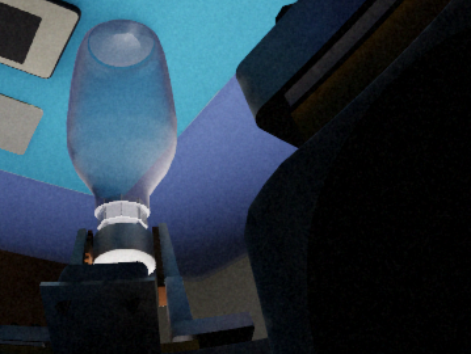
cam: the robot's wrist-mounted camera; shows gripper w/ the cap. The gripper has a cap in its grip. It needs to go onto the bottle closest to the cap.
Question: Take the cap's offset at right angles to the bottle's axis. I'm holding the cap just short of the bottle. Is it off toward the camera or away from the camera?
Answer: It's off away from the camera.
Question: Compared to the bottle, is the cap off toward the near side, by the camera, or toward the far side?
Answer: Toward the far side, 3.4 mm.
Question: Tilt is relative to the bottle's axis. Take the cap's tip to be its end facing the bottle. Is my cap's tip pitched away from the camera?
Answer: Yes.
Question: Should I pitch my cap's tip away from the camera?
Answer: No.
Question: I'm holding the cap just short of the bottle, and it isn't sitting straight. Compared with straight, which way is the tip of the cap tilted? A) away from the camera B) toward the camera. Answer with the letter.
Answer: A
